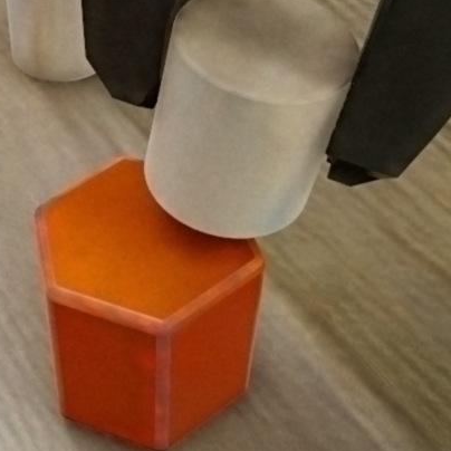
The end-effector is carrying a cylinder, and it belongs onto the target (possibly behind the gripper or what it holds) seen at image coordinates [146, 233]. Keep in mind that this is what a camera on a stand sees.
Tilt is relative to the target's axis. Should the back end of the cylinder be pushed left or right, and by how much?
Left, 8°

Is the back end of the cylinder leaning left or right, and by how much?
Right, 8°

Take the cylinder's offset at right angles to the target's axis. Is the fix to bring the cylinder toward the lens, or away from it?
Toward the lens, 7.9 mm.

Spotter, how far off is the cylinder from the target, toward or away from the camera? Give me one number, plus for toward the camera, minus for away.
-7.9 mm

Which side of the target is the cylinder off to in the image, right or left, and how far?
Right, 13.4 mm

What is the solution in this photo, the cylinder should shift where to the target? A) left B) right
A
